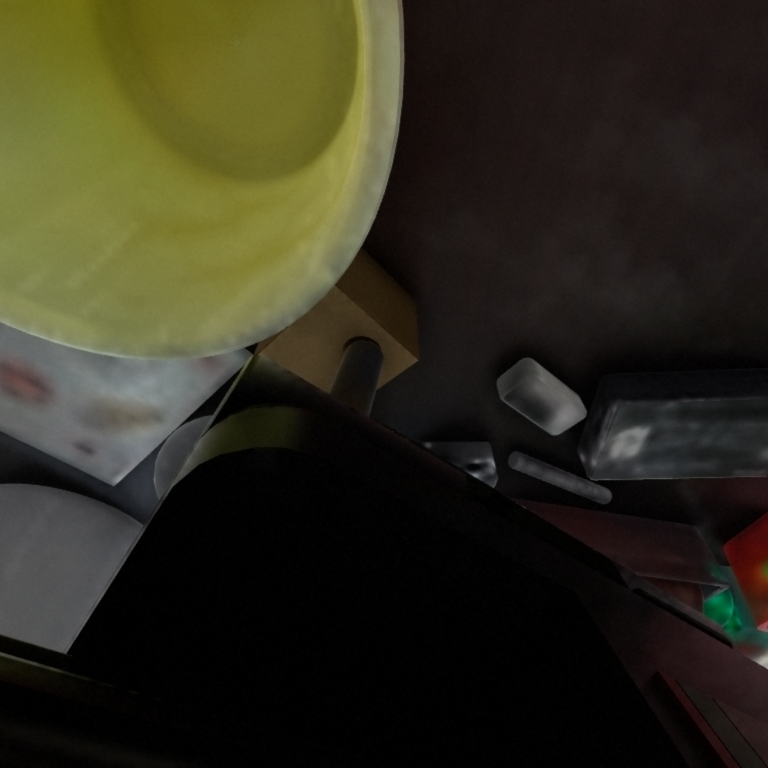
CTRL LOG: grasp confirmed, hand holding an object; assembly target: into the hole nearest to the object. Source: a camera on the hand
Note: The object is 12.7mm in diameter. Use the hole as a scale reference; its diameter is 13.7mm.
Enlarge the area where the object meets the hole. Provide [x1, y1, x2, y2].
[270, 280, 420, 430]
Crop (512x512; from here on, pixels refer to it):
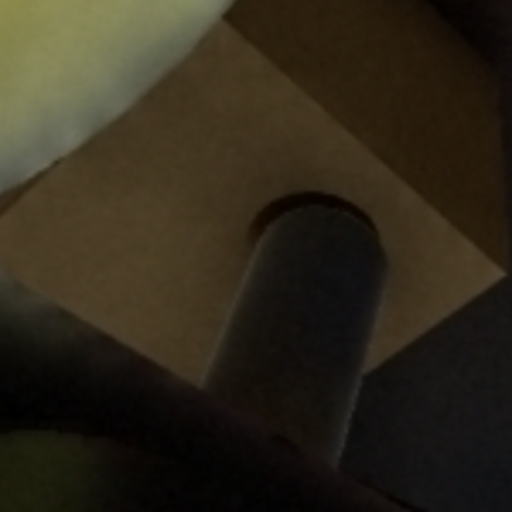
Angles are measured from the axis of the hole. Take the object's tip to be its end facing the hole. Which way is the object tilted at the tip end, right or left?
Right
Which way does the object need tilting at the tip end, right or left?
Left
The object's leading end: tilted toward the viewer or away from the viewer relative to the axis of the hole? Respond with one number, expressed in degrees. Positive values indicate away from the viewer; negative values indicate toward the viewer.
1
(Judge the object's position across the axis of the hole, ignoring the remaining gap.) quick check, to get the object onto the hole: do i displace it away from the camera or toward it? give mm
away from the camera, 4.4 mm
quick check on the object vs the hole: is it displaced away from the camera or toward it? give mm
toward the camera, 4.4 mm
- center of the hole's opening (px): (313, 248)
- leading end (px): (324, 260)
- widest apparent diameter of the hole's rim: 136 px
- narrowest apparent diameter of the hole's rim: 109 px
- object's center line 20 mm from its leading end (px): (278, 393)
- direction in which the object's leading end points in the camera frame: [0.16, -0.61, 0.77]
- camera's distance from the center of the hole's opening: 14.6 cm
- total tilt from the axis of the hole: 8°
